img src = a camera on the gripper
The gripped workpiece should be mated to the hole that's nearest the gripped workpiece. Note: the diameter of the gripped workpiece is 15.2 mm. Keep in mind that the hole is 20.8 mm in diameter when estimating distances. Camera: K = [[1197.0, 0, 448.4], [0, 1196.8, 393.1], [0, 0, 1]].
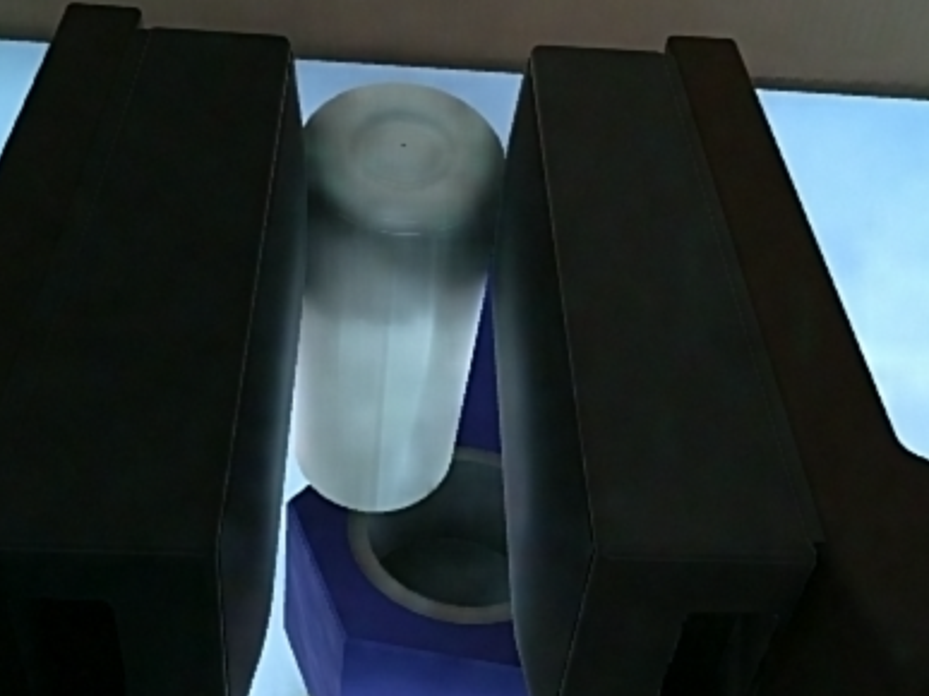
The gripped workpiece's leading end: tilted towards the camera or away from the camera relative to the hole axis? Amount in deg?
away, 13°
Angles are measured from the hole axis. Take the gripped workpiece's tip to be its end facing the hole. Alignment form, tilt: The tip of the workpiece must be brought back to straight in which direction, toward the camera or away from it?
The tip must be brought back 13° toward the camera.
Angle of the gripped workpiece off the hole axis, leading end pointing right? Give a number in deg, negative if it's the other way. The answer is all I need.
-1
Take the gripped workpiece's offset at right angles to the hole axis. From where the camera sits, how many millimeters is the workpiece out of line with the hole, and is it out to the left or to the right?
10.2 mm, to the left
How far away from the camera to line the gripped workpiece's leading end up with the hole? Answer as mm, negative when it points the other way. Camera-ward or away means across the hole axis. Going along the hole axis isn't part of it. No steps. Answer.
+4.1
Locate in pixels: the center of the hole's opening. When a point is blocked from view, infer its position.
(464, 528)
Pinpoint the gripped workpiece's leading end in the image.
(373, 444)
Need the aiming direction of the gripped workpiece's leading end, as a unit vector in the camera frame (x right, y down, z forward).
[-0.10, 0.57, 0.82]
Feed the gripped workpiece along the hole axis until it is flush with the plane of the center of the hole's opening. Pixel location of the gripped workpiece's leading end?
(364, 545)
